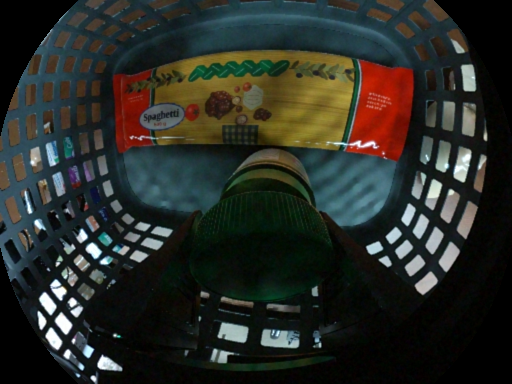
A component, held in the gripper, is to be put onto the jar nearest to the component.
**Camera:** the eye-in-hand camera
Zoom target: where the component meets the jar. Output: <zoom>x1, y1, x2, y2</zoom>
<zoom>150, 170, 330, 350</zoom>
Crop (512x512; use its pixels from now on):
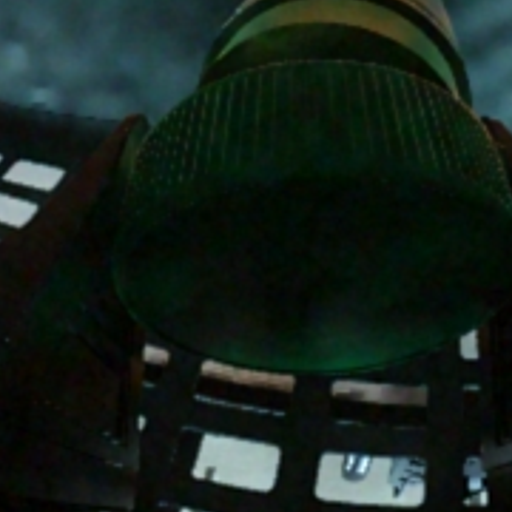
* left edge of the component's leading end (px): [132, 195]
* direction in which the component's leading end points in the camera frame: [-0.02, -0.57, 0.82]
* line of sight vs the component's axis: 52 degrees
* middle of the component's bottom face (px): [316, 211]
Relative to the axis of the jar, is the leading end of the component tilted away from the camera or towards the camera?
towards
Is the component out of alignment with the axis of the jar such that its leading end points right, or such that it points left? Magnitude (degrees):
left, 11 degrees
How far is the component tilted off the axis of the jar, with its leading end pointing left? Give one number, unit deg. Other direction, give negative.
11
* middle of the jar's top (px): [323, 161]
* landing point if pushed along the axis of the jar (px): [326, 164]
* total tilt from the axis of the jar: 15 degrees
